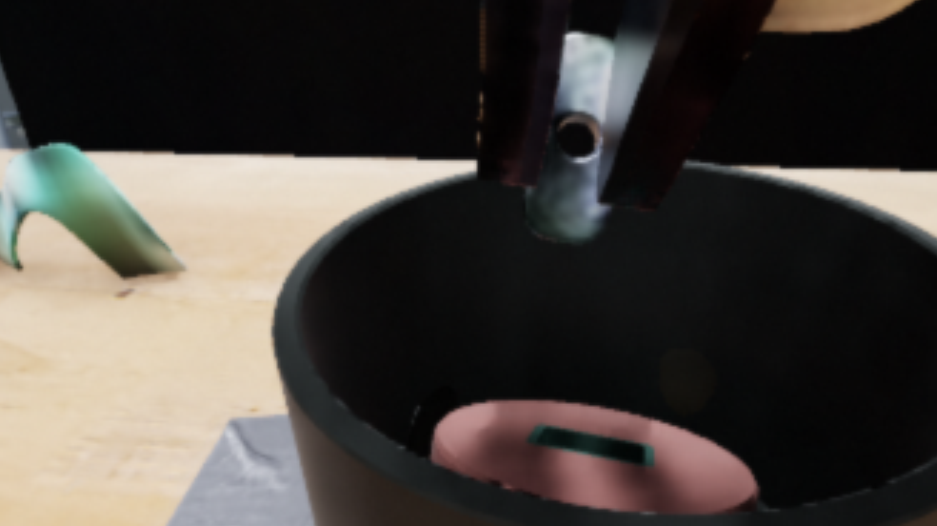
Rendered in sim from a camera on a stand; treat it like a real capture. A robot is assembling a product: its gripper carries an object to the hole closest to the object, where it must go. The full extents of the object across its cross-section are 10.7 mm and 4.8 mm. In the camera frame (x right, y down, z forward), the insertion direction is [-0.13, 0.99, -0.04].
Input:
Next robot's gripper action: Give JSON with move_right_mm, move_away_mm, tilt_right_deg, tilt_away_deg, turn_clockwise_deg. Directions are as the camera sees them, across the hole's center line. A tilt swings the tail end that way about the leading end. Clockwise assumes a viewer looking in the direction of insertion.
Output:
{"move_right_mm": 7.0, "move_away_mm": 7.3, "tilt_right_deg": -1, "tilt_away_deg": -1, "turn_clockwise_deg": 12}

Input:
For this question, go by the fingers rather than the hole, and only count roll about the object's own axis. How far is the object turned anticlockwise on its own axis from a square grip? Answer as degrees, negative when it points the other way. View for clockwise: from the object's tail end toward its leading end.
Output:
-1
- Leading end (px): (561, 241)
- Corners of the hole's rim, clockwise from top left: (545, 426), (644, 445), (644, 464), (534, 442)
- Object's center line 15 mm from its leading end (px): (578, 123)
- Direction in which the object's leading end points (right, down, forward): [-0.14, 0.99, -0.06]
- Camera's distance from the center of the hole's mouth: 8.5 cm
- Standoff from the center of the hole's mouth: 26 mm
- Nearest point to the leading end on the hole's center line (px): (615, 249)
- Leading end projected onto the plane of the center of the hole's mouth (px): (534, 453)
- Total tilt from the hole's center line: 2°
